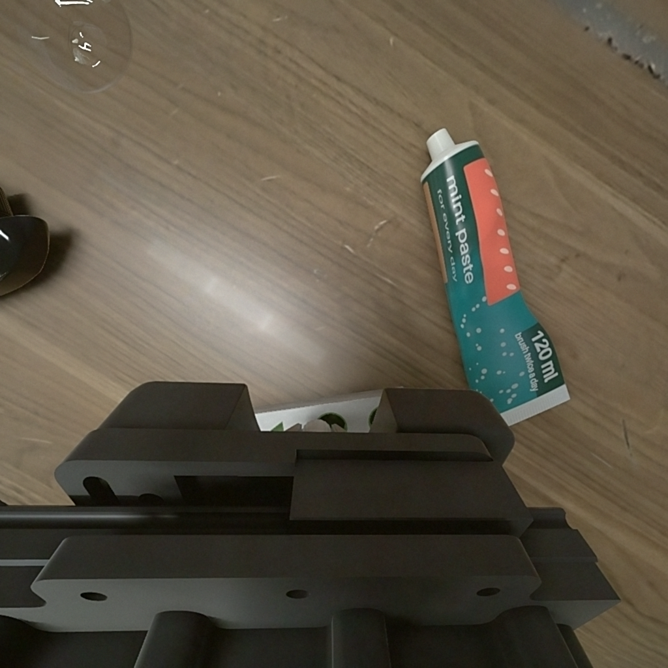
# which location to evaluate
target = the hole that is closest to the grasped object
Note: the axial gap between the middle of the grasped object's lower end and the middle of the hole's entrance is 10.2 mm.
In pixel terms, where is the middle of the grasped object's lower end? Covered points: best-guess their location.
(316, 433)

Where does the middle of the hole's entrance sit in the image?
(330, 428)

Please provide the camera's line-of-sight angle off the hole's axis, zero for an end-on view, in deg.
24.5 degrees

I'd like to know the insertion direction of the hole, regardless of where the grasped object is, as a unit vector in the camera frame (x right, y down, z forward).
[-0.01, -0.09, 1.00]

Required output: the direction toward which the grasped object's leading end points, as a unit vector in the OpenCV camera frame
[-0.09, -0.11, 0.99]

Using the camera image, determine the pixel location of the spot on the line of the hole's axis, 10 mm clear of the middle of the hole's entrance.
(330, 436)

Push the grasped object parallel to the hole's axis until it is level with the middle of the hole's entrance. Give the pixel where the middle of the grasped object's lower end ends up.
(317, 426)

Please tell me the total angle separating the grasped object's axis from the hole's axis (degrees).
5.1 degrees
